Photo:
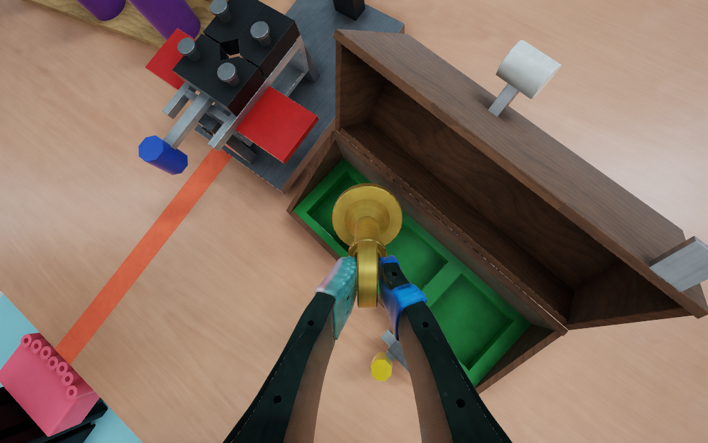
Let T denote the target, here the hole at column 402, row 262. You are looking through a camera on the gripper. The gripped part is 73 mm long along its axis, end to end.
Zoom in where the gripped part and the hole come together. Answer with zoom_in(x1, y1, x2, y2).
zoom_in(200, 20, 600, 420)
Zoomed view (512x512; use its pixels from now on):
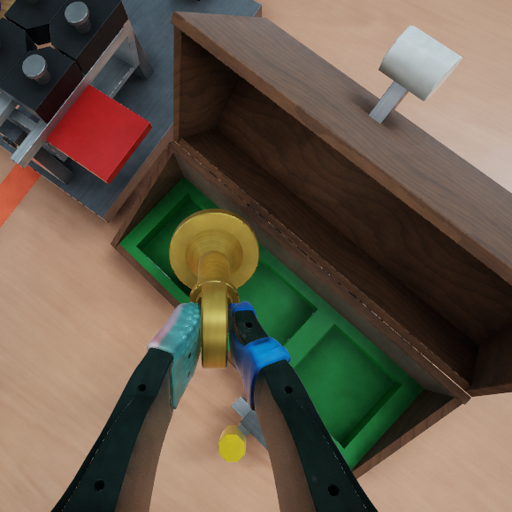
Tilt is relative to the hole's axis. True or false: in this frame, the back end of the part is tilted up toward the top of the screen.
False
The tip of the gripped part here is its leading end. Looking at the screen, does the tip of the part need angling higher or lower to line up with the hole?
Lower
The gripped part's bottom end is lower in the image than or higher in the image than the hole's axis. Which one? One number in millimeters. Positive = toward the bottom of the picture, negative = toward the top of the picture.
-24.2
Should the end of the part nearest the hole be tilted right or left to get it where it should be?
right
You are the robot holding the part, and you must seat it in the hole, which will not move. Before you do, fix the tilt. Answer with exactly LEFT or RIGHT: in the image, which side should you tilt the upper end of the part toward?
LEFT
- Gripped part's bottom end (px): x=214, y=250
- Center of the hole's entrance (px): x=259, y=310
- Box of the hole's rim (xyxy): [202, 254, 318, 369]
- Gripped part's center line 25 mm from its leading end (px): x=214, y=276
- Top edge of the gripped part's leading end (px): x=213, y=208
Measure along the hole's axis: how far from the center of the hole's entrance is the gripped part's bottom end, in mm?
Unclear when looking along the axis: roughly 37 to 61 mm. A side view would help.
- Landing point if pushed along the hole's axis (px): x=221, y=266
